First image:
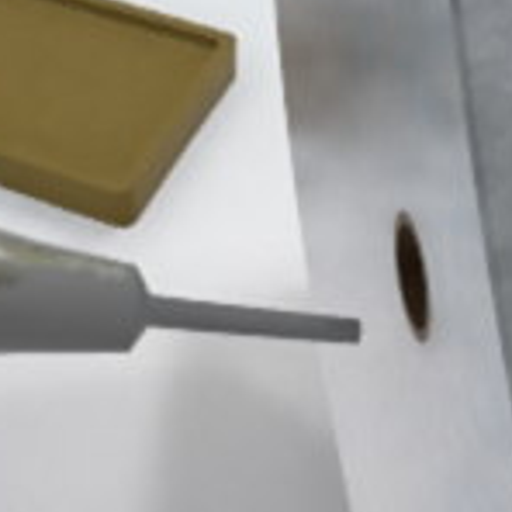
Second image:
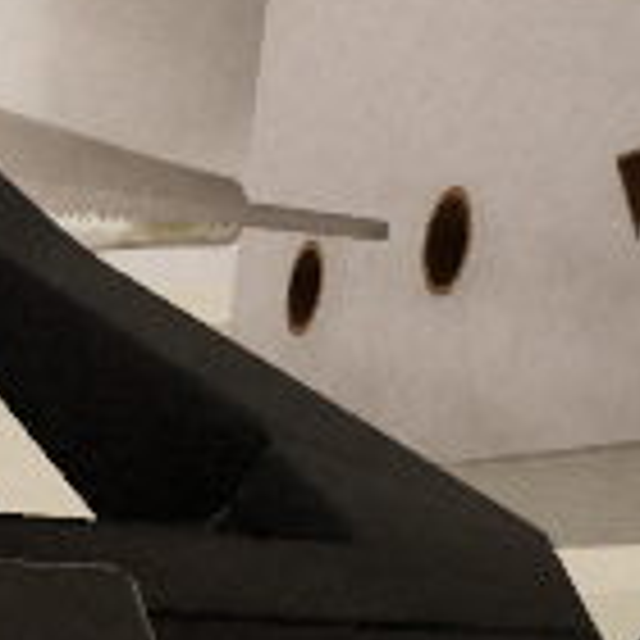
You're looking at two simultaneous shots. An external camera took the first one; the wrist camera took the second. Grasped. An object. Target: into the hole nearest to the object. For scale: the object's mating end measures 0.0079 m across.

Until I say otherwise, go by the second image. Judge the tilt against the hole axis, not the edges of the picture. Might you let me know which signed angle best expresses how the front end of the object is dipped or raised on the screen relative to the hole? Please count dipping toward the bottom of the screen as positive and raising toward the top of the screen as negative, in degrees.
-4°
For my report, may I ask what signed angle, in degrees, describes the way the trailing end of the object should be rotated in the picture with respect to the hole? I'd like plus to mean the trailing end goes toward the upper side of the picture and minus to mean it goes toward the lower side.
+4°
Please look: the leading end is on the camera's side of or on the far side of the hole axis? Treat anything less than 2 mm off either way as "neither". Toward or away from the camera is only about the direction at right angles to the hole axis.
far side
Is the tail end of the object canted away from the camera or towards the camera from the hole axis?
towards
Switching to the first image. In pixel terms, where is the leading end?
[357, 331]
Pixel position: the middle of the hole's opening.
[411, 277]
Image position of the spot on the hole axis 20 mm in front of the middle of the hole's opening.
[161, 315]
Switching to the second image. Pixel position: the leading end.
[383, 230]
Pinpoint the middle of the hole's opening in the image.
[446, 241]
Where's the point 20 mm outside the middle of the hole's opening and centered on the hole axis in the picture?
[247, 199]
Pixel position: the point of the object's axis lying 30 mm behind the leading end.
[112, 199]
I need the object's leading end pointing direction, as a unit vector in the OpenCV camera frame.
[0.86, 0.17, 0.49]
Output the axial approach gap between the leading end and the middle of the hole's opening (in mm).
4.9 mm
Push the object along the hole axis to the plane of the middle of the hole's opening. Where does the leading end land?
[430, 240]
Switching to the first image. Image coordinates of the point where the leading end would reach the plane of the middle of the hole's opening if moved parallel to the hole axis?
[417, 321]
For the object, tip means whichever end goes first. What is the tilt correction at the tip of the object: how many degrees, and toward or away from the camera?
8° toward the camera
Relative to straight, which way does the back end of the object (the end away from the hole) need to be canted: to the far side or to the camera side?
Far side
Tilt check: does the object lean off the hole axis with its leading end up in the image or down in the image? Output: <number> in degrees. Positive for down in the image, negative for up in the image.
14
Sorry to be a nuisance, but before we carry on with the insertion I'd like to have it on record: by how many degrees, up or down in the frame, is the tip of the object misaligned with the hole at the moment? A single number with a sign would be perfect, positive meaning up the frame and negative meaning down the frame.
-14°
